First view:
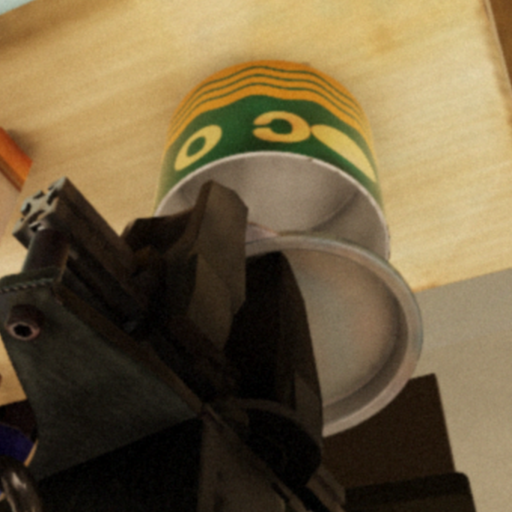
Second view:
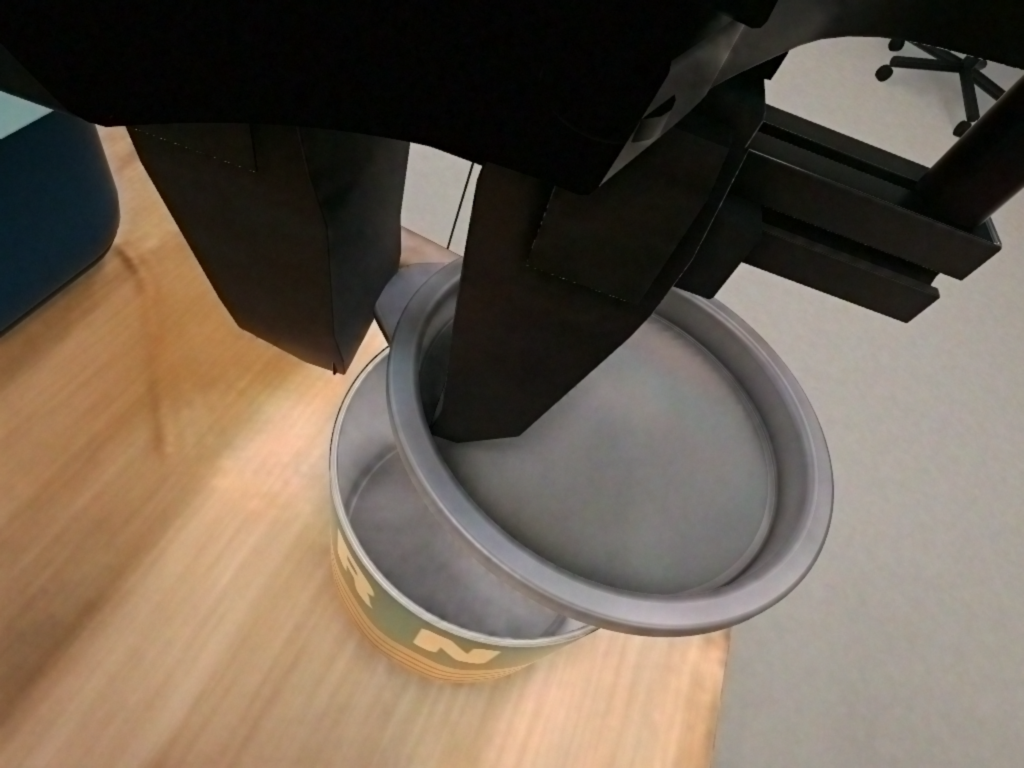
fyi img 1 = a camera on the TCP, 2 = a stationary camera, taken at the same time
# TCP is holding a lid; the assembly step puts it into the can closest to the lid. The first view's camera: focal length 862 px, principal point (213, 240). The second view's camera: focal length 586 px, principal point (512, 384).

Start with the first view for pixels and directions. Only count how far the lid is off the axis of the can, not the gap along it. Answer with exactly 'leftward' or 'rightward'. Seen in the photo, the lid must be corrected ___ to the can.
leftward

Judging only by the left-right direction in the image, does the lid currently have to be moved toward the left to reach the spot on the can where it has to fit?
Yes

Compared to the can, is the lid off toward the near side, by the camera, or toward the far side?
Toward the far side, 8 mm.

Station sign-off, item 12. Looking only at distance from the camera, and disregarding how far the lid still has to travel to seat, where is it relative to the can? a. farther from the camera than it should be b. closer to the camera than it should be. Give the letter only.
a

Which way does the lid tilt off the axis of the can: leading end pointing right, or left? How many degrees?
left, 5°

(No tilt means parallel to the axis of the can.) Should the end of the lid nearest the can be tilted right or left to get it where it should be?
right

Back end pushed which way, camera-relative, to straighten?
Away from the camera.
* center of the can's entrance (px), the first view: (267, 253)
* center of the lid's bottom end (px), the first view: (283, 326)
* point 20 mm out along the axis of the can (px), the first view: (267, 304)
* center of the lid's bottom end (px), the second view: (599, 423)
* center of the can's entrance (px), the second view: (514, 455)
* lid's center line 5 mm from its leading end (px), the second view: (612, 404)
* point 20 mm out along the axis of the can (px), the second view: (546, 399)
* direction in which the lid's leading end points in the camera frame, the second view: [-0.26, 0.61, 0.75]
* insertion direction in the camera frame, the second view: [-0.25, 0.53, 0.81]
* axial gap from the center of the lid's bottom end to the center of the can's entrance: 19 mm
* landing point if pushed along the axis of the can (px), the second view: (560, 473)
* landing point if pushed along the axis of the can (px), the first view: (283, 277)

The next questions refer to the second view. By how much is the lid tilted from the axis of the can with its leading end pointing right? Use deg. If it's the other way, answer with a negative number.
-1
